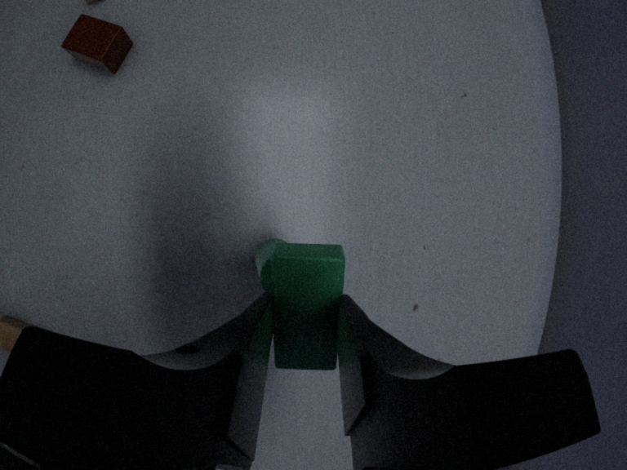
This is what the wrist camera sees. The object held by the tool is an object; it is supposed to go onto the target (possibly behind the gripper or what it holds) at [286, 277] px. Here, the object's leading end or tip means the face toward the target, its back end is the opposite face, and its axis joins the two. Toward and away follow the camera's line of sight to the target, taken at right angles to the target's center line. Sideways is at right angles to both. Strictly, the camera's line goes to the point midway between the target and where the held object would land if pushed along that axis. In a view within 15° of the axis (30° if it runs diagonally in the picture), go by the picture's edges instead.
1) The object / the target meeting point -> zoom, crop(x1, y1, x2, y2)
crop(200, 220, 390, 410)
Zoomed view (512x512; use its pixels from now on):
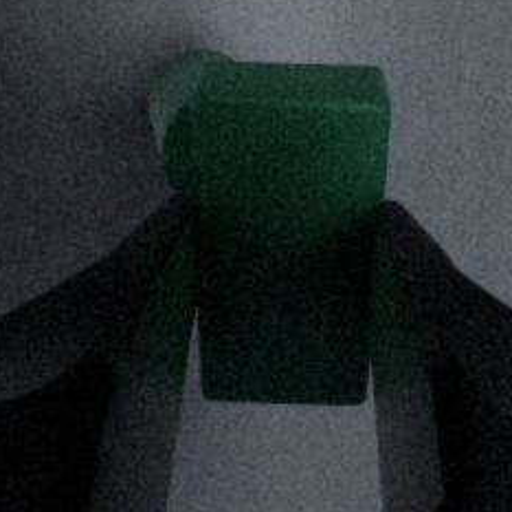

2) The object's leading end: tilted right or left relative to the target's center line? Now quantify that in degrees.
18° right

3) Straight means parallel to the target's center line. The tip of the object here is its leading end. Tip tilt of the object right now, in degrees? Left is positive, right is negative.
-18°

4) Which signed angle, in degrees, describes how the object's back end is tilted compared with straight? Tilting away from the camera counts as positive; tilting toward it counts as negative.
+4°

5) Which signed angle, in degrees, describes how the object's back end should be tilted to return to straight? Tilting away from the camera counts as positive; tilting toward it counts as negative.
-4°

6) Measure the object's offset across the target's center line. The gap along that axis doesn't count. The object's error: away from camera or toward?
Away from the camera.

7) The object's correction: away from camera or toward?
Toward the camera.
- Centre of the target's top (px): (231, 154)
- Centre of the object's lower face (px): (288, 220)
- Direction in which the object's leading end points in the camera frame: [0.01, -0.33, 0.94]
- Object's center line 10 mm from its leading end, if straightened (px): (301, 239)
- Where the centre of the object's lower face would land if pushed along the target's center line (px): (251, 162)
